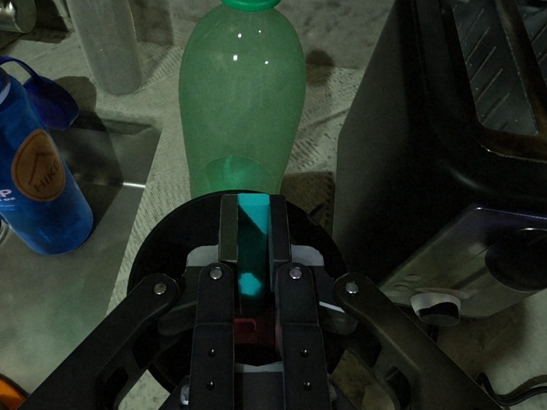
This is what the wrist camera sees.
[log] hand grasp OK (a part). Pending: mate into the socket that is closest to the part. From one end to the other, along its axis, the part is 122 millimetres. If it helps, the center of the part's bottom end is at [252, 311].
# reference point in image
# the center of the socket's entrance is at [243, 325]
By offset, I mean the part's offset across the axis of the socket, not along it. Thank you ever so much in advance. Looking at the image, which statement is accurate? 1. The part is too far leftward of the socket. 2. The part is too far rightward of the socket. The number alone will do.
2
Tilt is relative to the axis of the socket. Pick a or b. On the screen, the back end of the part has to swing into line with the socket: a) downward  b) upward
a
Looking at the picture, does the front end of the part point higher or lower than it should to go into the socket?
lower
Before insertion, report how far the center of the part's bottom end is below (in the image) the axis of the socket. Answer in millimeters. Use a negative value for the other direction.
-3.0
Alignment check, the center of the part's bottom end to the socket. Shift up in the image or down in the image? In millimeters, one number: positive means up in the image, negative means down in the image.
-3.0
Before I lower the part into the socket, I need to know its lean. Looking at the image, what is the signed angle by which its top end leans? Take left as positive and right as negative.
3°
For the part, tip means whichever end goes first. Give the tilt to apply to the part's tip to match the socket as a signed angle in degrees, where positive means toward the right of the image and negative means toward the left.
-3°
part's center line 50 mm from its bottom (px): [252, 276]
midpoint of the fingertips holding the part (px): [253, 210]
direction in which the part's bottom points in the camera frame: [0.01, 0.63, 0.78]
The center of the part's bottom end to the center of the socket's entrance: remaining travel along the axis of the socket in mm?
Unclear from nearly end-on: about 15 to 46 mm. A look from the side would settle it.
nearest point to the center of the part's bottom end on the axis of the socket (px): [245, 315]
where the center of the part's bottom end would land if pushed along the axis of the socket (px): [249, 321]
